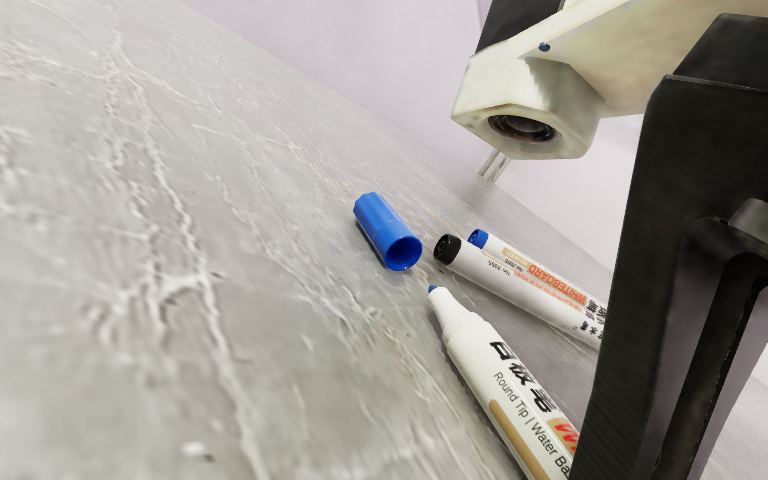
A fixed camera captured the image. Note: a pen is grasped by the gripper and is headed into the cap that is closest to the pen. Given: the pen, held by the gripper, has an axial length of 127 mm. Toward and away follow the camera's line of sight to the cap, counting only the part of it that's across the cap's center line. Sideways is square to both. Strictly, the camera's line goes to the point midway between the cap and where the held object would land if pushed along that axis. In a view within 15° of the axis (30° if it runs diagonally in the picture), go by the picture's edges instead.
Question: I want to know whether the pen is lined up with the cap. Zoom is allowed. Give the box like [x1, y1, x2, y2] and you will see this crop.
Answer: [330, 210, 490, 370]
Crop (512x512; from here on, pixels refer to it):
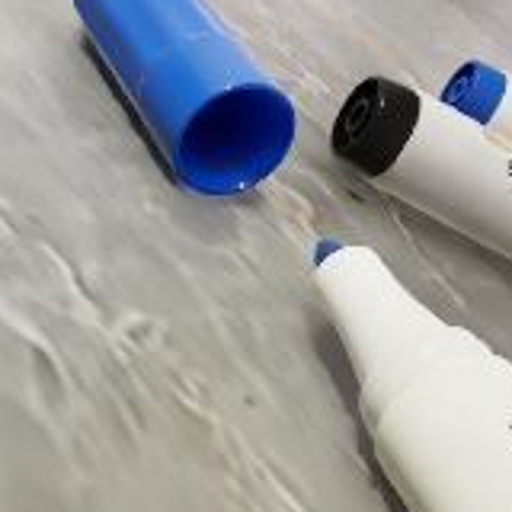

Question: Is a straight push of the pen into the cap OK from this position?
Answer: Yes. It's lined up and straight, so push it straight in.
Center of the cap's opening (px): (235, 141)
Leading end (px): (321, 242)
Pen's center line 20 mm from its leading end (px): (424, 385)
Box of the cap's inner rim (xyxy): [181, 90, 288, 189]
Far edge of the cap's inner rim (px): (261, 175)
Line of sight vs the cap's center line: 43°
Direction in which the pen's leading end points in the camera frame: [-0.35, -0.52, 0.78]
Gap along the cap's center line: 16.9 mm
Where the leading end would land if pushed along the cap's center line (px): (248, 145)
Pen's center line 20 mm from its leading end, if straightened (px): (427, 385)
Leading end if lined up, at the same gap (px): (307, 238)
